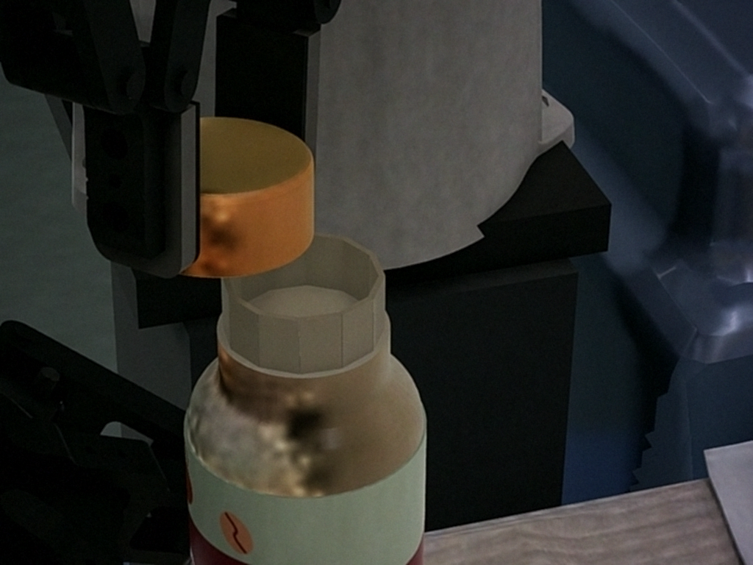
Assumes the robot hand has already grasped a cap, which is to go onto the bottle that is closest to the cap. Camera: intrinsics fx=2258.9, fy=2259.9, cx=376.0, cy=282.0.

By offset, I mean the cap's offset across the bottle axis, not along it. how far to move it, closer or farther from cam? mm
closer, 4.9 mm
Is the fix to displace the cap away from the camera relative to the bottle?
No
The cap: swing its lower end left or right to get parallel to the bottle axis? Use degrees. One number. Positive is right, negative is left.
1
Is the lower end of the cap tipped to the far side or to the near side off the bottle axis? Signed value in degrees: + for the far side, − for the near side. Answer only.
-5
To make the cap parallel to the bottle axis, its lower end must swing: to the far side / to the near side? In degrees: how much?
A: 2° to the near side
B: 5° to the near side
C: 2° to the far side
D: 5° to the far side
D
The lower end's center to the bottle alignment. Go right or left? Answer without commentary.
right
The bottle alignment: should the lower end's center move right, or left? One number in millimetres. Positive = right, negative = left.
17.8
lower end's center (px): [217, 233]
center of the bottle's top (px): [302, 274]
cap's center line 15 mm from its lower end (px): [217, 169]
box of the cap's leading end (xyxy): [122, 191, 313, 278]
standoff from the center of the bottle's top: 7.6 mm
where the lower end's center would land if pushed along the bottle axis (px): [218, 263]
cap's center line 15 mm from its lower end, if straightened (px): [216, 172]
